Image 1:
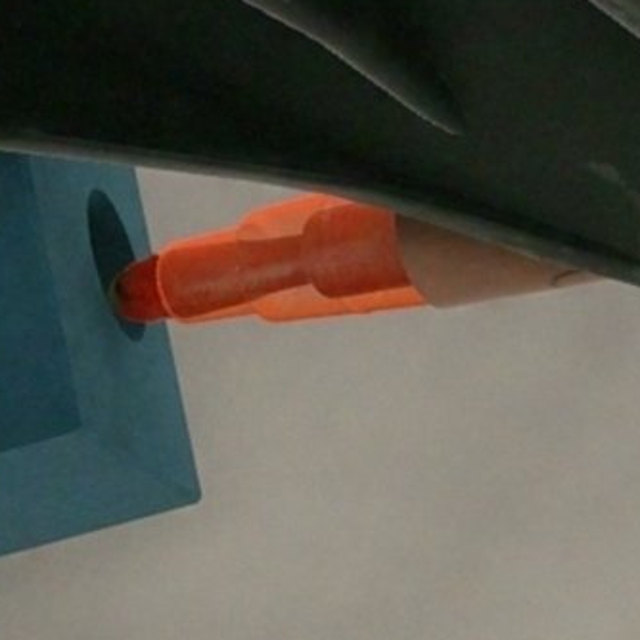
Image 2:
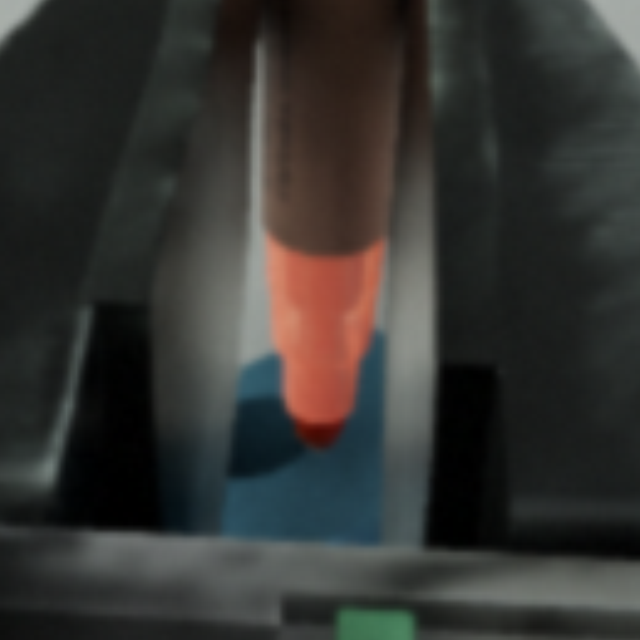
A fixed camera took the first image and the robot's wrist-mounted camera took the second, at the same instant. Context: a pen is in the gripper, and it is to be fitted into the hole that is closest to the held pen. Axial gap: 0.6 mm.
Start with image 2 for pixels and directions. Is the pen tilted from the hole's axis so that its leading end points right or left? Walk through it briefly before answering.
Leading end at (319, 445)
30 mm back along its center line: (329, 182)
If it were straight, that would be at (248, 155)
The difference has a component of 70.7 px right
At about 12.36 px/mm, that's 70.7 / 12.36 = 5.7 mm
Its tail end leans asin(5.7 / 30) = 11° that way, so its leading end points left
Answer: left
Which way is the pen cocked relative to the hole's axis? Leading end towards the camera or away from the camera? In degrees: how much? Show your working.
If it were straight, the pen would be seen about 54° from end-on
It's seen about 44° from end-on
Its tail end leans 54 - 44 = 10° towards the camera, so its leading end points away from the camera
Answer: away, 10°
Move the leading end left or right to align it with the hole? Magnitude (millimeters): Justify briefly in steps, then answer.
Leading end at (319, 445), hole at (252, 436)
Gap along the axis ≈ 0.6 mm
Pushed straight in, it lands at (320, 451)
Its miss has a component of 62.8 px right
Scale that way ≈ 11.37 px/mm
Offset = 62.8 / 11.37 = 5.5 mm
Answer: left, 5.5 mm
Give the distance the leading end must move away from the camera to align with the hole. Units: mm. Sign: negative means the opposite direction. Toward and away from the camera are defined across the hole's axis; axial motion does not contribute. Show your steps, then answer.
Image 2: leading end at (319, 445), hole at (252, 436)
Image 1: leading end at (110, 299), hole at (116, 265)
Let g be the gap along the axis, d the offset away from image 2's camera, and s the offset to the right in image 2
s ≈ 5.5 mm
In image 2 it looks -2.3 mm out along the axis: 0.81 g + 0.58 d - 0.01 s = -2.3
In image 1 it looks 2.3 mm across the axis (down is positive): 0.51 d + 0.86 s = 2.3
Solving: g = 0.6 mm, d = -4.8 mm
Answer: +4.8
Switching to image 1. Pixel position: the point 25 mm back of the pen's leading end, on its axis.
(409, 240)
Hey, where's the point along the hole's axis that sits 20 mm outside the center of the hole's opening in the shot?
(370, 193)
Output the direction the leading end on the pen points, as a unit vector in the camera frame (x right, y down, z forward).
[-0.87, 0.15, 0.47]
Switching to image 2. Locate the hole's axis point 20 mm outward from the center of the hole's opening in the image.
(203, 251)
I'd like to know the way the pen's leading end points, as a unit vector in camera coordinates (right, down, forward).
[-0.06, 0.80, 0.60]
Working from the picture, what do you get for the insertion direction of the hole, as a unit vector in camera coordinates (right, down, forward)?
[0.17, 0.87, 0.47]
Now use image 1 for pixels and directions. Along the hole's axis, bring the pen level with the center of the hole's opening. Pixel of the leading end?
(102, 302)
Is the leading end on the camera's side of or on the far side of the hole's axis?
camera's side
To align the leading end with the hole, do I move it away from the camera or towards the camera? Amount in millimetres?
away, 6.9 mm
